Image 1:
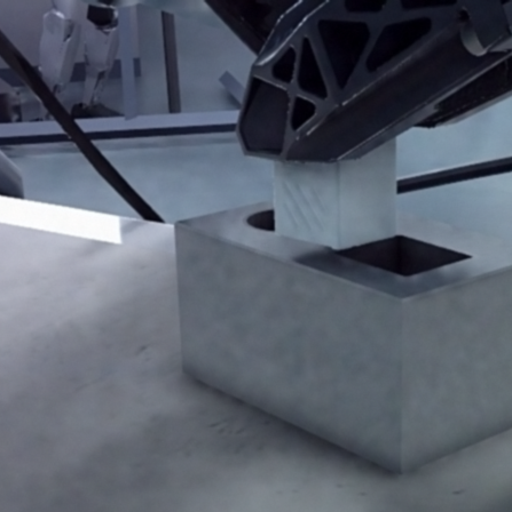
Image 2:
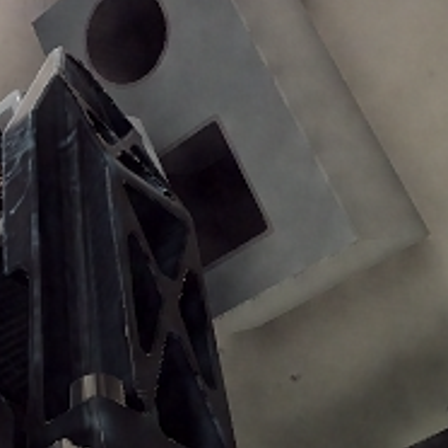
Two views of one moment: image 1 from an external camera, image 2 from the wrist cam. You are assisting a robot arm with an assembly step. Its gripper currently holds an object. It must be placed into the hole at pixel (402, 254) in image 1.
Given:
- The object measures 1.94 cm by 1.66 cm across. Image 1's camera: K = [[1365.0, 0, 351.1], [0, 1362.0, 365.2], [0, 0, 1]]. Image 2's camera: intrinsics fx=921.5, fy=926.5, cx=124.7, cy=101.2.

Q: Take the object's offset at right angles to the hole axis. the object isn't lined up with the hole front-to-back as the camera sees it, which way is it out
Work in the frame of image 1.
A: forward, toward the camera
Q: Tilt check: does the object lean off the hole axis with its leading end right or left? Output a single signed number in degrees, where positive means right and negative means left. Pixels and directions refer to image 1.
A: 0.5
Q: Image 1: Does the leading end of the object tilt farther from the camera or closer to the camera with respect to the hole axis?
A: closer
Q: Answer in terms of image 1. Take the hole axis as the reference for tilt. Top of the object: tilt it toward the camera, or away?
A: Toward
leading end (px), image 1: (335, 236)
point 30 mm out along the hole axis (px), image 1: (403, 108)
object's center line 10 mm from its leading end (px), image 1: (334, 187)
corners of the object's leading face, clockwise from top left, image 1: (273, 235), (333, 222), (398, 236), (338, 250)
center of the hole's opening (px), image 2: (200, 198)
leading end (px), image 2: (127, 184)
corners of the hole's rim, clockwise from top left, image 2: (139, 171), (215, 119), (269, 228), (186, 277)
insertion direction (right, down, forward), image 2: [0.59, 0.09, 0.81]
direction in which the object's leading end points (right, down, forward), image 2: [0.58, 0.15, 0.80]
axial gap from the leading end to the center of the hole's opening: 4.2 mm
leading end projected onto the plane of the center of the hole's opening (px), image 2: (140, 184)
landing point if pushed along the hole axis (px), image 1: (336, 256)
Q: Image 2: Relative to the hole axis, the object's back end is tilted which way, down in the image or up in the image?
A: up
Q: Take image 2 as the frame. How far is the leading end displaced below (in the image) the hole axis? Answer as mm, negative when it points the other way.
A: -2.4
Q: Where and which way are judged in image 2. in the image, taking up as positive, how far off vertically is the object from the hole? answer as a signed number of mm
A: +2.4 mm
